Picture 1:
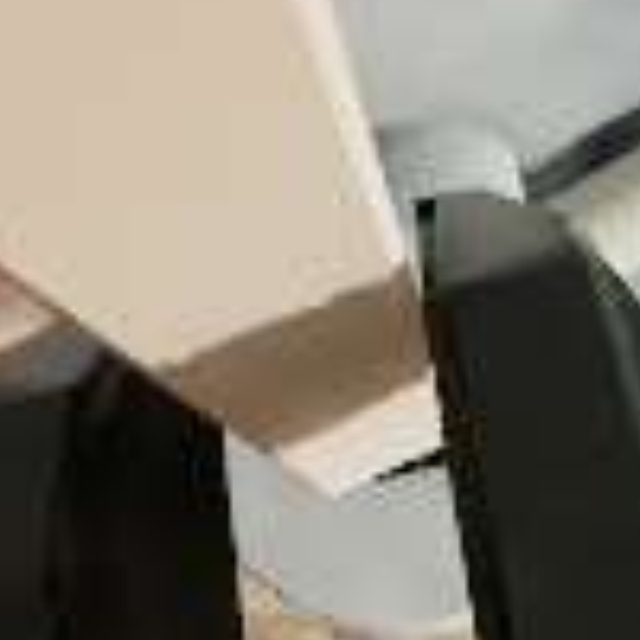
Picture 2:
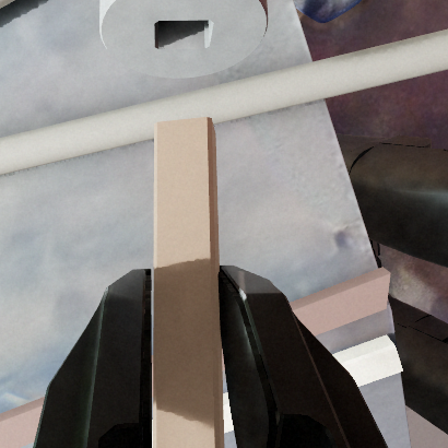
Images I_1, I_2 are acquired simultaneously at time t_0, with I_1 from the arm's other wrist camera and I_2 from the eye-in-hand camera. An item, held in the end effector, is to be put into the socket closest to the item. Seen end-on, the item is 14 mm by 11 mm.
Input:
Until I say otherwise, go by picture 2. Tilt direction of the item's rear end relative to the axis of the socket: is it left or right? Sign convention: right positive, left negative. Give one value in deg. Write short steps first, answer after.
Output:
Leading end at (185, 129)
50 mm back along its center line: (188, 335)
If it were straight, that would be at (191, 335)
The difference has a component of 2.8 px left
At about 4.42 px/mm, that's 2.8 / 4.42 = 0.6 mm
Its rear end leans asin(0.6 / 50) = 1° that way, so its leading end points right
So: -1
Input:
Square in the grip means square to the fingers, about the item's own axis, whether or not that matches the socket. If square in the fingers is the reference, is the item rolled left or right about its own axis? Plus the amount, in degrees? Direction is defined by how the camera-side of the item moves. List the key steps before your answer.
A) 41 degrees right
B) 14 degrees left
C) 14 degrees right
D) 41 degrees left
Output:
Across its leading end, its midline runs from (158, 132) to (213, 126)
Square in the fingers, that would run from (157, 129) to (213, 129)
So it's rolled about 14° left
So: B
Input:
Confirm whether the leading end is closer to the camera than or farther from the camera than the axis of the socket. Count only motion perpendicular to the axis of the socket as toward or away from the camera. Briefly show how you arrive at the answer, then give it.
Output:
Leading end at (185, 129), socket at (183, 35)
Gap along the axis ≈ 28.8 mm
Pushed straight in, it lands at (183, 25)
Its miss has a component of 9.6 px closer to the camera
Scale that way ≈ 2.37 px/mm
Offset = 9.6 / 2.37 = 4.1 mm
So: closer
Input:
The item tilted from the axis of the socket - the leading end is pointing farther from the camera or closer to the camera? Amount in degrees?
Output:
1 degree farther
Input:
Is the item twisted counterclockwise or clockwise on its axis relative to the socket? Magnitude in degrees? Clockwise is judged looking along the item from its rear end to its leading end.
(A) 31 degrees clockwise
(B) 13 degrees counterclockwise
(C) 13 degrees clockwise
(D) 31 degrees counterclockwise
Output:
B
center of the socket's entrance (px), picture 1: (390, 419)
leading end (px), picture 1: (368, 412)
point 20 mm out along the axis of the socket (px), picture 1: (368, 387)
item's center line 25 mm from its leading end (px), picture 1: (334, 365)
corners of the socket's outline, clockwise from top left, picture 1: (311, 380), (446, 350), (470, 460), (332, 490)
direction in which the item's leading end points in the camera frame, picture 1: [0.09, 0.24, 0.97]
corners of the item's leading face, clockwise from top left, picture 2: (153, 122), (211, 116), (216, 135), (163, 140)
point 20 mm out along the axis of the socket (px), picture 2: (184, 104)
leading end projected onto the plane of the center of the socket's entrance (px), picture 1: (399, 455)
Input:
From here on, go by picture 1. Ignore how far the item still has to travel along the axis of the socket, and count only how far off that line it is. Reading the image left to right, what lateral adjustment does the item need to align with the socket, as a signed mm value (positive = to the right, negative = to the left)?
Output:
-1.0 mm
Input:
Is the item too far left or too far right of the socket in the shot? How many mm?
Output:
Right, 1.0 mm
